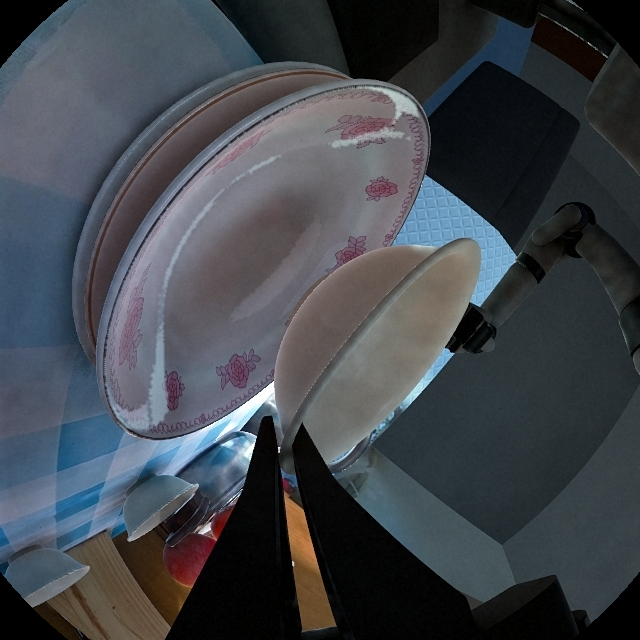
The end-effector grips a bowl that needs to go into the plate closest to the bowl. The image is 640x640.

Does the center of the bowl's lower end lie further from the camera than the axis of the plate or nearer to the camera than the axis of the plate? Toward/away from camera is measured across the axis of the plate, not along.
Further

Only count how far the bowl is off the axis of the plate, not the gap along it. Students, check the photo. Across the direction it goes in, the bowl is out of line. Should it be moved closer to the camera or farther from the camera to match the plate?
Closer

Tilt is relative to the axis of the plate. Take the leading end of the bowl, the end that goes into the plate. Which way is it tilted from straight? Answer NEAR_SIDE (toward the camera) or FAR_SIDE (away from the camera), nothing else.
FAR_SIDE

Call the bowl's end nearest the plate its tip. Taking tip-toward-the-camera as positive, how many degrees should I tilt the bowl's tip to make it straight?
19 degrees
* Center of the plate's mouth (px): (304, 298)
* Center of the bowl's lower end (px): (328, 314)
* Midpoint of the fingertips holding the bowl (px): (281, 423)
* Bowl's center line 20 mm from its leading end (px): (359, 339)
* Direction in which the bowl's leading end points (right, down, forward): [-0.65, -0.56, 0.52]
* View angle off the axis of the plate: 73°
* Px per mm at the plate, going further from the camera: 0.7
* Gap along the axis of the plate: 10.5 mm
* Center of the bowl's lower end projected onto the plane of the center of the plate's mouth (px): (311, 299)
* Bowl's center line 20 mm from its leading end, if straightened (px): (361, 342)
